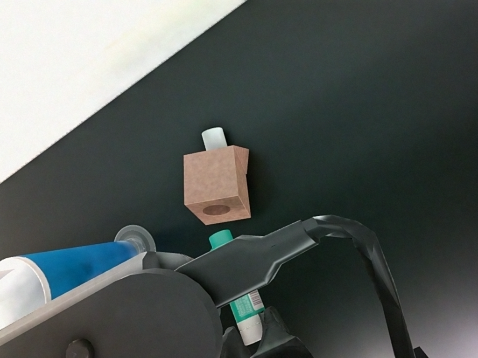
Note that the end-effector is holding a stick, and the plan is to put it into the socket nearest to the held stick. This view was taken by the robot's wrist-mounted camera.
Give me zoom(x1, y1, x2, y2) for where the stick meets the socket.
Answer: zoom(100, 138, 320, 358)
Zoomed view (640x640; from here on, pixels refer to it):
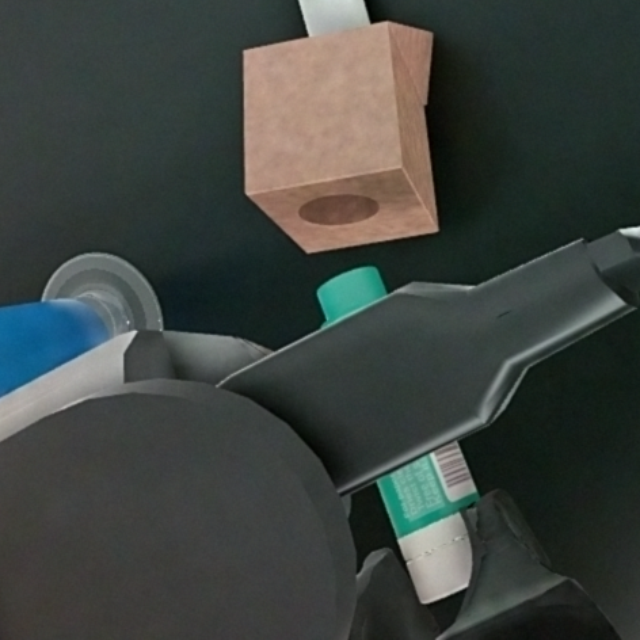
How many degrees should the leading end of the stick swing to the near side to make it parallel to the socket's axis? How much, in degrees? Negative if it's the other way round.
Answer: -1
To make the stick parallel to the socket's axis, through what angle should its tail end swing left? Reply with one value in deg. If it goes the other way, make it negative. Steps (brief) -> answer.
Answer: Leading end at (347, 281)
50 mm back along its center line: (430, 494)
If it were straight, that would be at (362, 512)
The difference has a component of 68.7 px right
At about 4.73 px/mm, that's 68.7 / 4.73 = 14.5 mm
Its tail end leans asin(14.5 / 50) = 17° that way, so its leading end points left
So: +17
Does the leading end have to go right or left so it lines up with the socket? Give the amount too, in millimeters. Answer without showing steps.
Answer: 0.8 mm left
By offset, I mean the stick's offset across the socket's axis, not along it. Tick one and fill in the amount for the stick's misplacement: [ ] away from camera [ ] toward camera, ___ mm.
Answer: Toward camera, 15.2 mm
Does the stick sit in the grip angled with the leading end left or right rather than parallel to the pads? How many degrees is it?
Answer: 2° right
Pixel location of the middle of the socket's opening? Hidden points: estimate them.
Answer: (339, 210)
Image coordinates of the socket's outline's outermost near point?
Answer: (338, 194)
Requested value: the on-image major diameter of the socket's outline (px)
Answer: 82
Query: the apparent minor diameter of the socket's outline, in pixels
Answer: 30
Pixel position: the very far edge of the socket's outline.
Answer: (340, 224)
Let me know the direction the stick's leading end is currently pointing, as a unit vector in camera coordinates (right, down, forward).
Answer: [-0.38, -0.83, 0.40]
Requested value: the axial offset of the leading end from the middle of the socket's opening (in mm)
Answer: 24.1
